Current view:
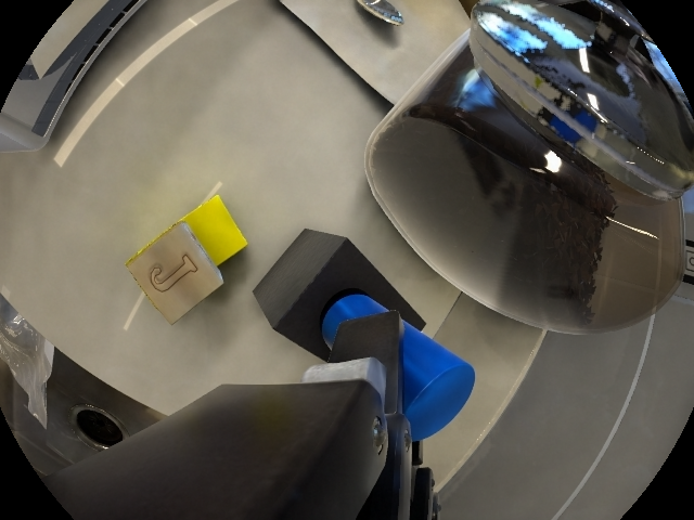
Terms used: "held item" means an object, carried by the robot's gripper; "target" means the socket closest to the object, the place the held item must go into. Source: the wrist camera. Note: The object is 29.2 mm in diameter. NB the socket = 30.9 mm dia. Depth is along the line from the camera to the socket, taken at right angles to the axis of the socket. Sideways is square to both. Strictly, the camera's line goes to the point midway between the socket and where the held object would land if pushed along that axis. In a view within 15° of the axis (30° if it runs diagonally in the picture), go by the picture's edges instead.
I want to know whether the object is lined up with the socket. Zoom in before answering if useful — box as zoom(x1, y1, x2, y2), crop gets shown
zoom(230, 230, 480, 480)
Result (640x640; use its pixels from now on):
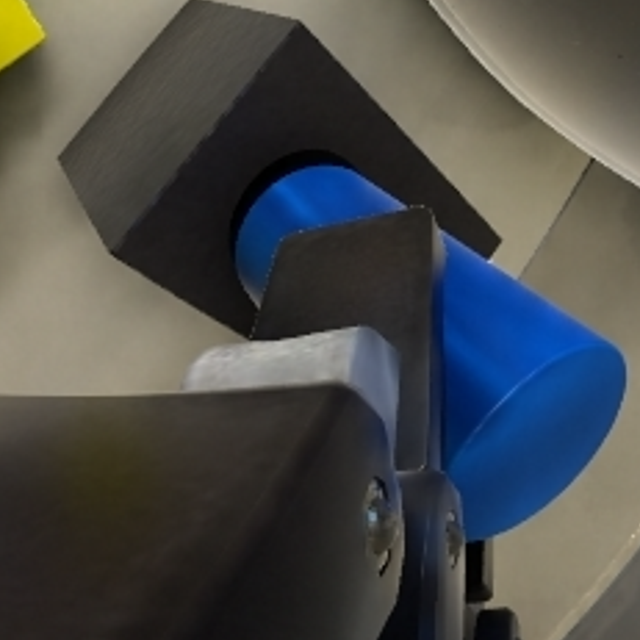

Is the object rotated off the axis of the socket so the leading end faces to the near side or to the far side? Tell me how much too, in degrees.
2° to the far side

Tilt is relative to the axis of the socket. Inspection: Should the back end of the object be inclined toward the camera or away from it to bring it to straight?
The back end should be inclined 2° away from the camera.

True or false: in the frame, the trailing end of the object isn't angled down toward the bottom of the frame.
False

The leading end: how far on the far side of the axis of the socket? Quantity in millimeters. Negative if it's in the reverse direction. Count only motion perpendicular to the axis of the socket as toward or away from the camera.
-3.2
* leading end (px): [311, 241]
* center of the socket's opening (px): [302, 226]
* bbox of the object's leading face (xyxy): [234, 164, 381, 311]

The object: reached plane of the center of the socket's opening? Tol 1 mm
no
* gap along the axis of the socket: 8.7 mm
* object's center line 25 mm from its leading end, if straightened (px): [395, 303]
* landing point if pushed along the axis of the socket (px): [287, 223]
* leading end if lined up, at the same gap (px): [326, 244]
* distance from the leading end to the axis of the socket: 3.4 mm
